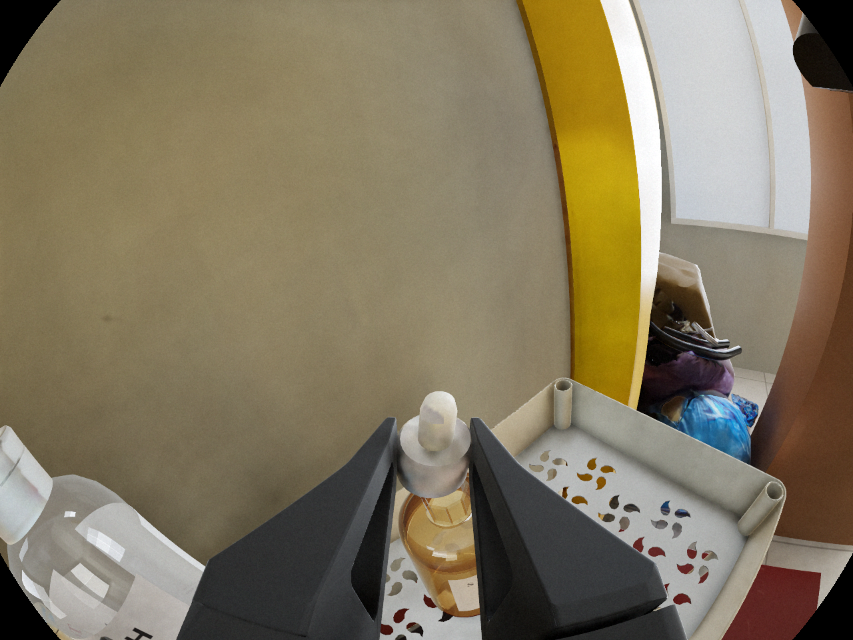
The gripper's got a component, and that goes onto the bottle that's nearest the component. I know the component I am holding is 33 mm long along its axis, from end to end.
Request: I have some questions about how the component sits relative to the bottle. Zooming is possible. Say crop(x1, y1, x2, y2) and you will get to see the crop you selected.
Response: crop(310, 340, 550, 580)
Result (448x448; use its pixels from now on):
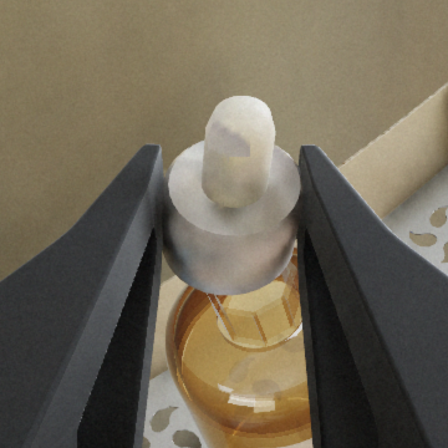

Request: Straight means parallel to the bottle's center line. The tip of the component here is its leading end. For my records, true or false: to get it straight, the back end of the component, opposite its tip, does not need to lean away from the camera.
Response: False

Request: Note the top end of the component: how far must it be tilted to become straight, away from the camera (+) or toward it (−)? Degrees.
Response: 8.2°

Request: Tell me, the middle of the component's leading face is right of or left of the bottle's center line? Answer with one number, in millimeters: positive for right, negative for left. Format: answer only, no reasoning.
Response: -1.5

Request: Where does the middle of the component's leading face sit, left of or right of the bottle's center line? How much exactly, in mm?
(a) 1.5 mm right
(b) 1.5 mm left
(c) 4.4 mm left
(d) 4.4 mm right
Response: b

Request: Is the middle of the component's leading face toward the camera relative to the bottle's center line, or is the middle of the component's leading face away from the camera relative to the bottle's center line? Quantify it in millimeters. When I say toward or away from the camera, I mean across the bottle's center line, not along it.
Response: toward, 3.8 mm

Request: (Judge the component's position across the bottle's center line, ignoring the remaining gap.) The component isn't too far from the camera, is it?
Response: No, it isn't.

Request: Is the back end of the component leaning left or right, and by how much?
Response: Right, 10.5°
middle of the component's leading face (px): (228, 238)
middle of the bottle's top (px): (250, 278)
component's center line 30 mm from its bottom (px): (227, 129)
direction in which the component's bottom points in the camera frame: [0.01, 0.86, 0.52]
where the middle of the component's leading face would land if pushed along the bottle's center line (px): (248, 293)
